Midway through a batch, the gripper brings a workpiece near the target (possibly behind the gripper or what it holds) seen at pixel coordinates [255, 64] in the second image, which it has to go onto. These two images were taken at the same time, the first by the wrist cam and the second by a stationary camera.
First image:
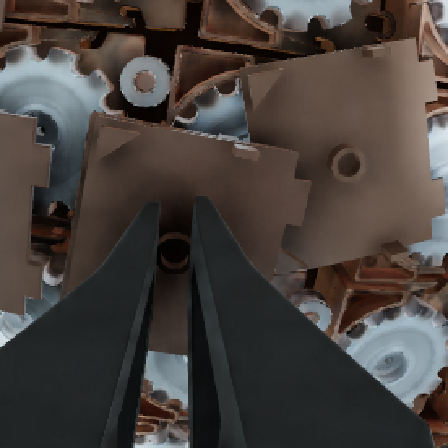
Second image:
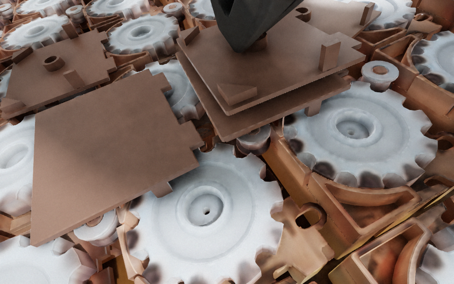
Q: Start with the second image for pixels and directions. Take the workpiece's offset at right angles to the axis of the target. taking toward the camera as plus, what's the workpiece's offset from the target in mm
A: -2 mm
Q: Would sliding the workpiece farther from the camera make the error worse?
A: Yes
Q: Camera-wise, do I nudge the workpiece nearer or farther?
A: nearer
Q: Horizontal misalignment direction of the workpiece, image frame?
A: right
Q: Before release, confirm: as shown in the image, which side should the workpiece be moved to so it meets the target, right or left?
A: Left
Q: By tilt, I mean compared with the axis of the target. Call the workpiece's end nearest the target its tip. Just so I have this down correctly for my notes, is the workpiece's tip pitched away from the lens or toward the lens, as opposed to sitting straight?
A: Toward
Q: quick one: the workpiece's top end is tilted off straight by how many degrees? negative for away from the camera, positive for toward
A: -4°
